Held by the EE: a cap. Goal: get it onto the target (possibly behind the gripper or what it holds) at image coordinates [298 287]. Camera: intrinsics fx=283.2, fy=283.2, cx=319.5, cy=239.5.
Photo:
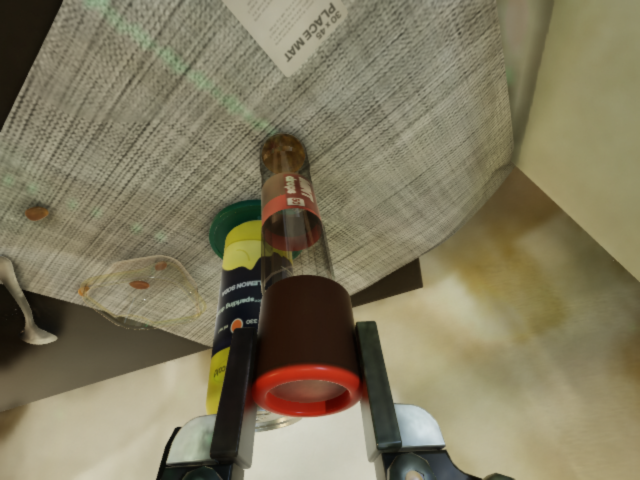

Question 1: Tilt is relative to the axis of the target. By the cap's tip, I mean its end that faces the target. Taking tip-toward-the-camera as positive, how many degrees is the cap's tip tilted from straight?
-7 degrees
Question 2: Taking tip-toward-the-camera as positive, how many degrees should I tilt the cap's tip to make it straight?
7 degrees
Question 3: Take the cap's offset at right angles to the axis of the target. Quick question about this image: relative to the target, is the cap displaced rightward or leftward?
It's displaced rightward.
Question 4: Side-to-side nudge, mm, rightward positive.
-3 mm
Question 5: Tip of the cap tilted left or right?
Right
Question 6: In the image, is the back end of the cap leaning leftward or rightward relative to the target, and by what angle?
Leftward, 6°
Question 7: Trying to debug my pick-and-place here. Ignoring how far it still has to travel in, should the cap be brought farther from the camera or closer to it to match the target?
Closer
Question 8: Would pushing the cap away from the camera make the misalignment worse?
Yes
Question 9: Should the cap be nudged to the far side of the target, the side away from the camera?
No
